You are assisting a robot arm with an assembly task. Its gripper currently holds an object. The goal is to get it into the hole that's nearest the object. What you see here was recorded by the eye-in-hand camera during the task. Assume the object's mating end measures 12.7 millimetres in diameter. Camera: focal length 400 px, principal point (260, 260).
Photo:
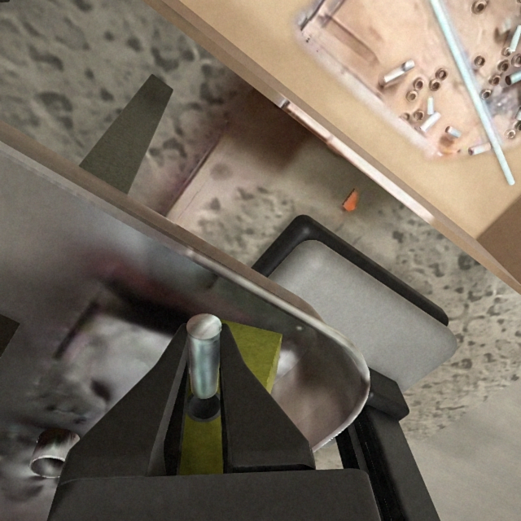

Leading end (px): (204, 387)
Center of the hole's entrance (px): (204, 405)
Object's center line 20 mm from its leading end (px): (204, 359)
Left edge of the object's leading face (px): (191, 388)
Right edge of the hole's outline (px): (220, 404)
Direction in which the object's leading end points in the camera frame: [-0.08, 0.79, 0.60]
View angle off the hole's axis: 37°
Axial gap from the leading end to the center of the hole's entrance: 8 mm
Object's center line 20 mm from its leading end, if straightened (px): (204, 357)
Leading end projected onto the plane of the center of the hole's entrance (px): (204, 399)

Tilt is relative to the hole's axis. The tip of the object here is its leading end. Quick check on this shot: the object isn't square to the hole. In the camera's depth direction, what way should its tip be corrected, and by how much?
Toward the camera, 4°

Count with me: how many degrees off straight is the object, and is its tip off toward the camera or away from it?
4 degrees, away from the camera.

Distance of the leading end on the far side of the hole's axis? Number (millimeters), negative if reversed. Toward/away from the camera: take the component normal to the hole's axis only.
3
